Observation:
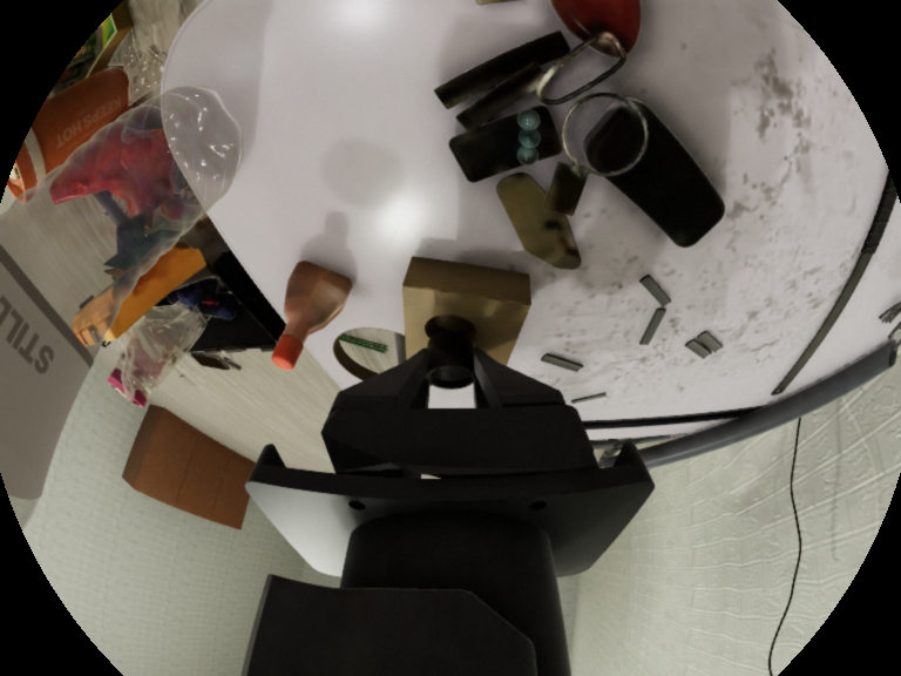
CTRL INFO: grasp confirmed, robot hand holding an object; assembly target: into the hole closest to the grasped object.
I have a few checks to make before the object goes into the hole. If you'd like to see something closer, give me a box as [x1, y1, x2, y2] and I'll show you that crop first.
[380, 280, 500, 400]
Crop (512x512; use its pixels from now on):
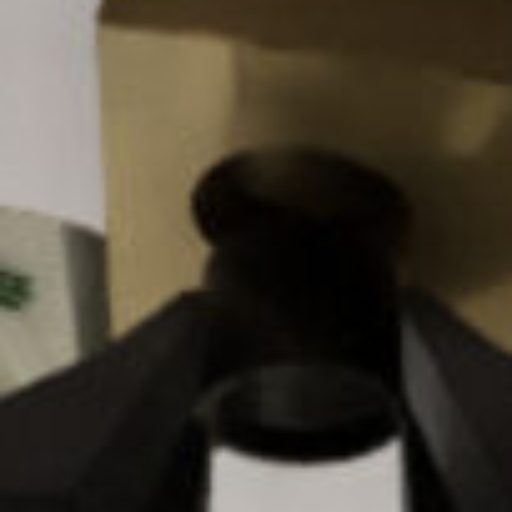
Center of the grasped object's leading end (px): (303, 276)
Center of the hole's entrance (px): (302, 220)
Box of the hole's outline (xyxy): [190, 145, 415, 287]
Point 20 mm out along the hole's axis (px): (279, 366)
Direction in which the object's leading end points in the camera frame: [0.00, -0.81, 0.59]
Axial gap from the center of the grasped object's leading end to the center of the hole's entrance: 3 mm
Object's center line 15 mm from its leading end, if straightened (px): (286, 383)
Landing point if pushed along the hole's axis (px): (305, 259)
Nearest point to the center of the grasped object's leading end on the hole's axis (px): (299, 238)
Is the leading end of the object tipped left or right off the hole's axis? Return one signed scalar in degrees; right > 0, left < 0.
-8
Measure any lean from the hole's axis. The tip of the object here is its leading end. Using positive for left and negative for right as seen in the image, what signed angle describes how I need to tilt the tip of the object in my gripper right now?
-8°
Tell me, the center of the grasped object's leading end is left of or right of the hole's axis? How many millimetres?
Right, 1 mm
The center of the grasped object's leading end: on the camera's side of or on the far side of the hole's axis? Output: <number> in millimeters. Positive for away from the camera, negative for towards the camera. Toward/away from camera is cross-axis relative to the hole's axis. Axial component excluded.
7
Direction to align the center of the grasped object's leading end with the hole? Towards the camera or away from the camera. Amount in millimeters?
Towards, 7 mm
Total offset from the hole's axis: 8 mm
